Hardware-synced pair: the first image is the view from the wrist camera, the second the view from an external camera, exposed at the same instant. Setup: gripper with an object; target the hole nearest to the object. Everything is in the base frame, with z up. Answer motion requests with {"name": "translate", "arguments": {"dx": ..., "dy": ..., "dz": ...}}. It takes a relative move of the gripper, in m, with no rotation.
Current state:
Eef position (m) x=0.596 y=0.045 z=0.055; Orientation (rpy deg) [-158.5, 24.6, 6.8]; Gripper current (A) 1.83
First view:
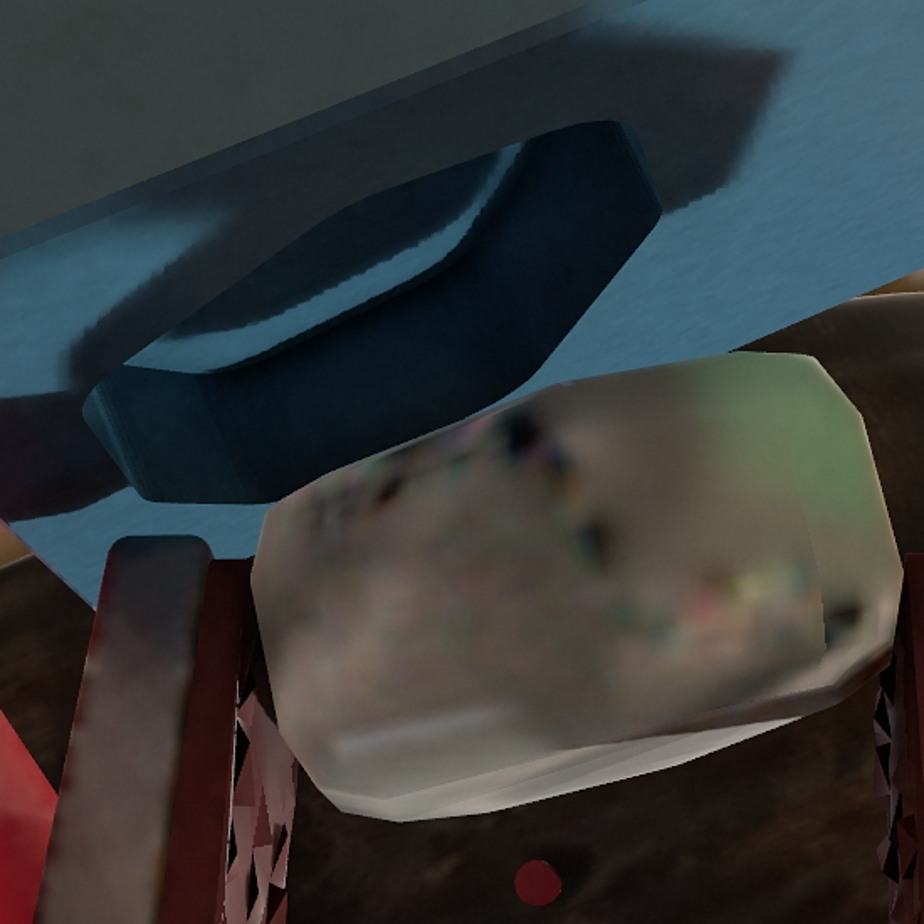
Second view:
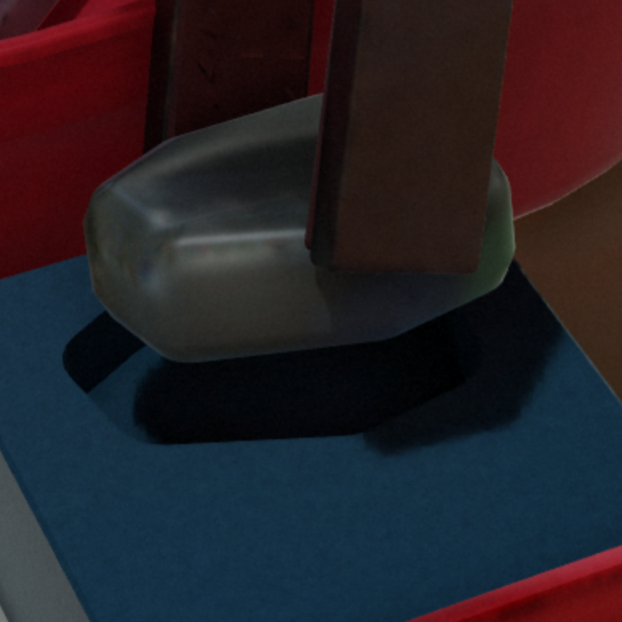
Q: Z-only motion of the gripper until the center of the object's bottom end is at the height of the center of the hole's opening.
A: {"name": "translate", "arguments": {"dx": 0.000, "dy": 0.000, "dz": -0.011}}

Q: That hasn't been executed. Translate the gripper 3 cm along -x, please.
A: {"name": "translate", "arguments": {"dx": -0.030, "dy": 0.000, "dz": 0.000}}
